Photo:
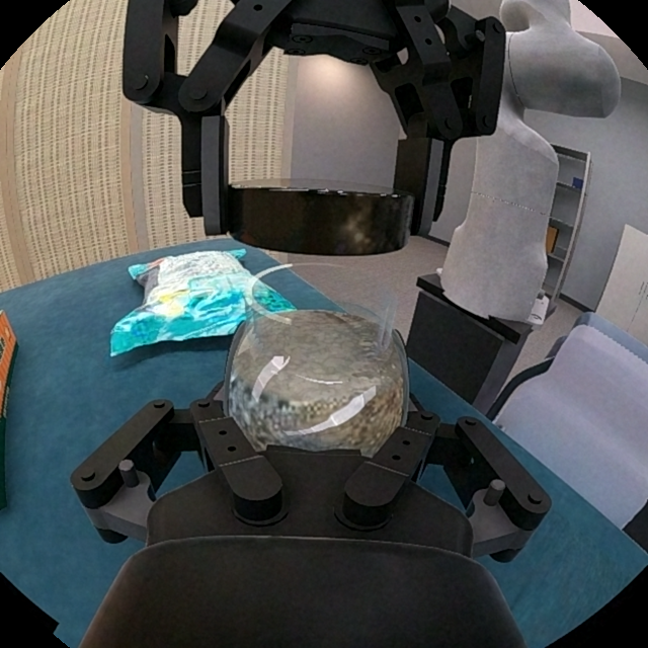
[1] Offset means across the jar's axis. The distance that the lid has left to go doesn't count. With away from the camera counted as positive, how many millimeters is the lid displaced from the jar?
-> 2 mm
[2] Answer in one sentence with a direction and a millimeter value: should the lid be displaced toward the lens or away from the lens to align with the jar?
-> It should be displaced 2 mm toward the lens.
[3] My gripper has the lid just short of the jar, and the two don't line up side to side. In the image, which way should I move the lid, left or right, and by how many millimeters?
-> Right, 2 mm
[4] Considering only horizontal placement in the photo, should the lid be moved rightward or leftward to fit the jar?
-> It should be moved rightward.
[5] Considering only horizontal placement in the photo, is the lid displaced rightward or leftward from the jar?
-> It's displaced leftward.
